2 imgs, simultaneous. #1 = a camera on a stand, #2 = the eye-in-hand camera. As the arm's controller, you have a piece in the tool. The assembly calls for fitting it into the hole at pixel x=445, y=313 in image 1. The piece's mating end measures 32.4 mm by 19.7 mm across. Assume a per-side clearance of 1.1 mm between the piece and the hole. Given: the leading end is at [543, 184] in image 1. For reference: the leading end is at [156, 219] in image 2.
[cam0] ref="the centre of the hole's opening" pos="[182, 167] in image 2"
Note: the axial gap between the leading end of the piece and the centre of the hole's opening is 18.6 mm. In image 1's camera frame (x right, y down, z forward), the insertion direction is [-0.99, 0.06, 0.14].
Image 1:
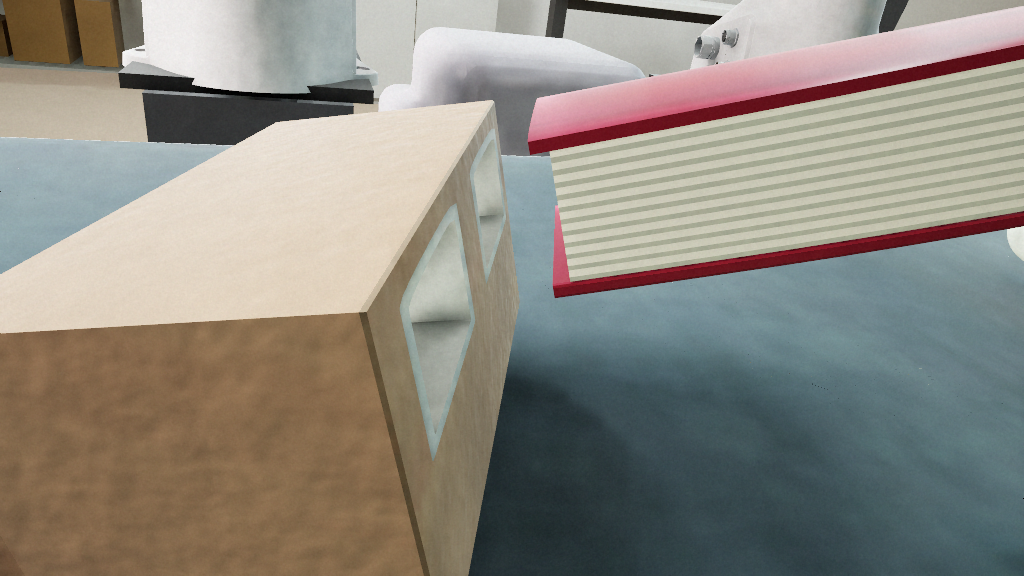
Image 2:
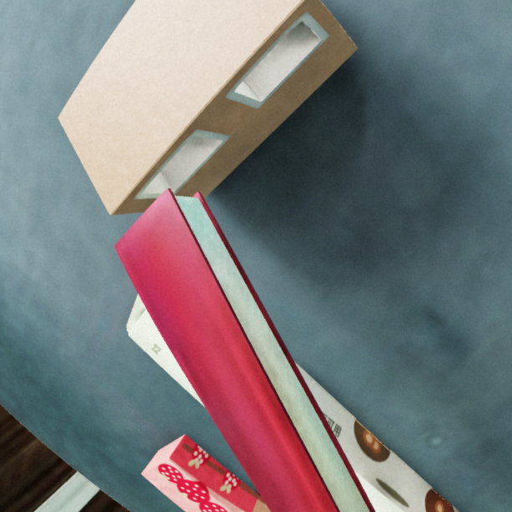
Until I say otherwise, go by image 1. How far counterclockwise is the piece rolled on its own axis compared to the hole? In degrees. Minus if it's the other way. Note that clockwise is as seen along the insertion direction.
-3
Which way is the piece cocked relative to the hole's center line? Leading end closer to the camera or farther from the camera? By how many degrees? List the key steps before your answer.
If it were straight, the piece would be seen about 85° from end-on
It's seen about 87° from end-on
Its rear end leans 87 - 85 = 2° farther from the camera, so its leading end points closer to the camera
So: closer, 2 degrees
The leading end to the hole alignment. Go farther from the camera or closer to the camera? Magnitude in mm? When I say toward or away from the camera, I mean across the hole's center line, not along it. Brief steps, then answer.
Image 1: leading end at [543, 184], hole at [445, 313]
Image 2: leading end at [156, 219], hole at [182, 167]
Let g be the gap along the axis, d the offset away from image 1's camera, and s the offset downward in image 1
s ≈ -17.7 mm
In image 1 it looks 13.8 mm out along the axis: 0.97 g + 0.24 d + 0.02 s = 13.8
In image 2 it looks -18.0 mm across the axis (right is positive): 0.99 d + 0.11 s = -18.0
Solving: g = 18.6 mm, d = -16.2 mm
So: farther, 16.2 mm
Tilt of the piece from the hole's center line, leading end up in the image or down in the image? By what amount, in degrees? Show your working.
Leading end at [543, 184]
50 mm back along its center line: [945, 117]
If it were straight, that would be at [952, 150]
The difference has a component of 34.0 px up in the image
At about 8.25 px/mm, that's 34.0 / 8.25 = 4.1 mm
Its rear end leans asin(4.1 / 50) = 5° that way, so its leading end points down in the image
So: down, 5 degrees
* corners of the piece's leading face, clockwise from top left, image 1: [534, 95], [554, 216], [554, 299], [526, 136]
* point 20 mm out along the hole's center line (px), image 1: [569, 306]
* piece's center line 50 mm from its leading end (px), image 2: [228, 340]
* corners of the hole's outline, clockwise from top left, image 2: [192, 135], [223, 140], [173, 192], [140, 194]
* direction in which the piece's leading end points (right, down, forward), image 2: [-0.47, -0.79, 0.40]
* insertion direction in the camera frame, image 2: [-0.49, -0.81, 0.33]
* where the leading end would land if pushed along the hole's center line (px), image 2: [132, 179]
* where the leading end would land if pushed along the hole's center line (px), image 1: [407, 195]
